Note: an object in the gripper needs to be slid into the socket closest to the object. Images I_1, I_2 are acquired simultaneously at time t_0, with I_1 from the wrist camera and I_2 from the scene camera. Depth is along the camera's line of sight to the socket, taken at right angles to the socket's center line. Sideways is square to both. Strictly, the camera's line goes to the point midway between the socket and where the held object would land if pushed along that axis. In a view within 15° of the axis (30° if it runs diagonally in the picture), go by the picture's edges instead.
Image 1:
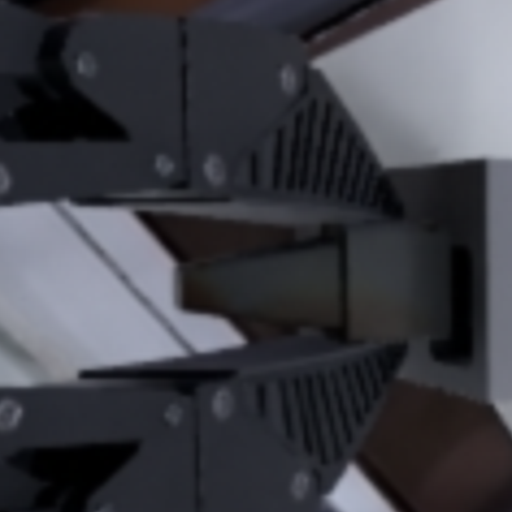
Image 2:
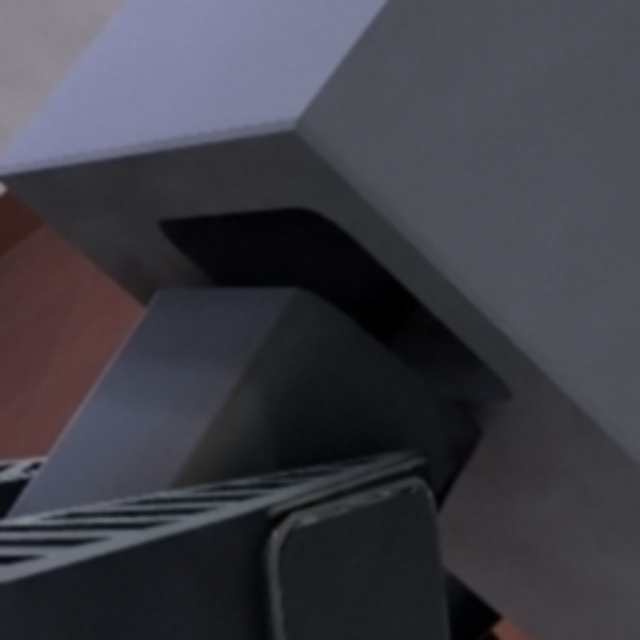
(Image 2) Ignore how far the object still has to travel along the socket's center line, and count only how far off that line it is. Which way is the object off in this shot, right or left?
It's off to the right.
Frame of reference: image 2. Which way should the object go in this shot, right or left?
It should go left.
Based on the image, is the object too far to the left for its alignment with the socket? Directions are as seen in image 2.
No
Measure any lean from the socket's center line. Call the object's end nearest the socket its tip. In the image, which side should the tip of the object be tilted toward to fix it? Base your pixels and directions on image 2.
Right
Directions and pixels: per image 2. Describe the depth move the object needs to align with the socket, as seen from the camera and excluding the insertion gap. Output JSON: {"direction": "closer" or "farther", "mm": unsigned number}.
{"direction": "closer", "mm": 6.8}
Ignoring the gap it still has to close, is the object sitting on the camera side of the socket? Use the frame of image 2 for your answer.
No
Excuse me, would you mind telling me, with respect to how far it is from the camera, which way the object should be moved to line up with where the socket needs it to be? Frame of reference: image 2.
Nearer the camera
